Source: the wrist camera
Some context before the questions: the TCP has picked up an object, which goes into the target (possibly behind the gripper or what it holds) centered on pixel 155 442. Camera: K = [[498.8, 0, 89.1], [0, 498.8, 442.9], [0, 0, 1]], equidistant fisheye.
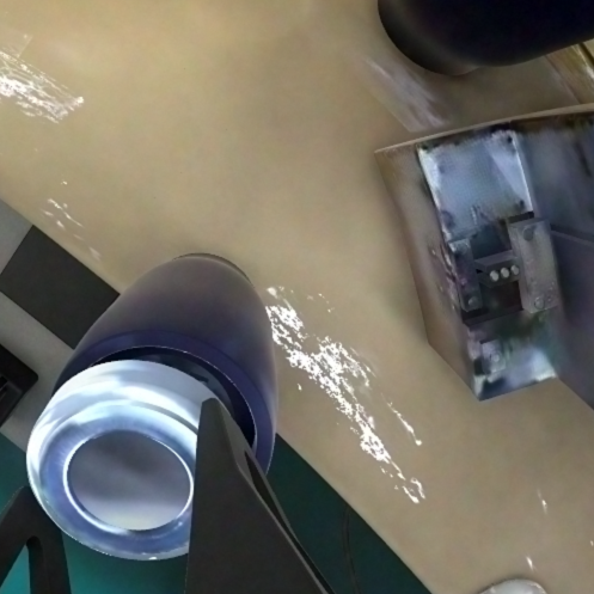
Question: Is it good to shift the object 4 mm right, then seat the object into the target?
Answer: Not yet. Swing the object's rear end 3° left and 2° closer to the camera, pivoting on its leading end. Then make that move, and guide it straight in.
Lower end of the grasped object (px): [138, 455]
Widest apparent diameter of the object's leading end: 203 px
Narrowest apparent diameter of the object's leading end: 167 px
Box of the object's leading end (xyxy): [40, 360, 240, 530]
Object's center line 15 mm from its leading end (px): [128, 486]
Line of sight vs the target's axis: 31°
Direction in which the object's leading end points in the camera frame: [0.24, -0.54, 0.81]
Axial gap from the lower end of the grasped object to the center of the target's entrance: 9 mm
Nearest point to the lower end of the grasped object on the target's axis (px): [150, 458]
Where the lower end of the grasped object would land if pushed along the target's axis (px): [144, 439]
